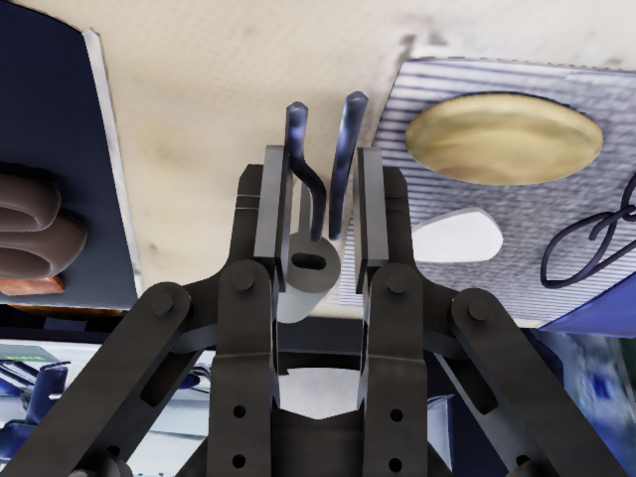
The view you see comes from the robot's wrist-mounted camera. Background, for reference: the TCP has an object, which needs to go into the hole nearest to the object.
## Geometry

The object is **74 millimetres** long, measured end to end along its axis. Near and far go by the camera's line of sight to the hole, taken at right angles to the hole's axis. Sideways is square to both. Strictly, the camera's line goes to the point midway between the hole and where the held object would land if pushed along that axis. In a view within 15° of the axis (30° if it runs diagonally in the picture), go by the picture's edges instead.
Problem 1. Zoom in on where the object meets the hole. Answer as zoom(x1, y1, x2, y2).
zoom(250, 150, 400, 300)
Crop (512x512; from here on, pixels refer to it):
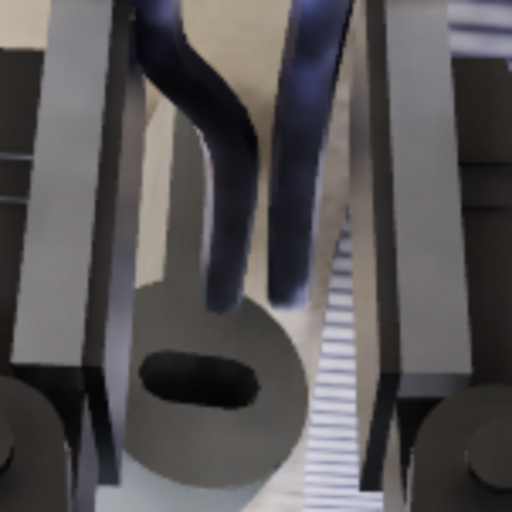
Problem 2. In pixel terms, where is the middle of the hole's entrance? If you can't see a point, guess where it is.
(200, 379)
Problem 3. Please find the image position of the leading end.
(253, 304)
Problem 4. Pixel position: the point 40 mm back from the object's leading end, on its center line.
(278, 89)
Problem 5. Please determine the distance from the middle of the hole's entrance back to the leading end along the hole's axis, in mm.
13 mm
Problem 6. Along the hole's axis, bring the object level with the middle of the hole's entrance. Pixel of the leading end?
(216, 357)
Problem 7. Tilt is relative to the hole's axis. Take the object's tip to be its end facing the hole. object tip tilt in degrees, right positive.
13.1
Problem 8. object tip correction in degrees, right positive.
-13.1
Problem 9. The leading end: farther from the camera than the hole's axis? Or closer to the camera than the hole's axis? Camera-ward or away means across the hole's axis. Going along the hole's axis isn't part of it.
farther
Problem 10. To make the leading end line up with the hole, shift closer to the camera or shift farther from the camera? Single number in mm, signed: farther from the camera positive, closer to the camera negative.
-4
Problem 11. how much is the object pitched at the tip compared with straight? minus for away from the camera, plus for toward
-8.1°
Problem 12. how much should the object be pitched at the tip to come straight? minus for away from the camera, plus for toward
+8.1°
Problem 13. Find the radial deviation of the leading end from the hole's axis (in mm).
4 mm
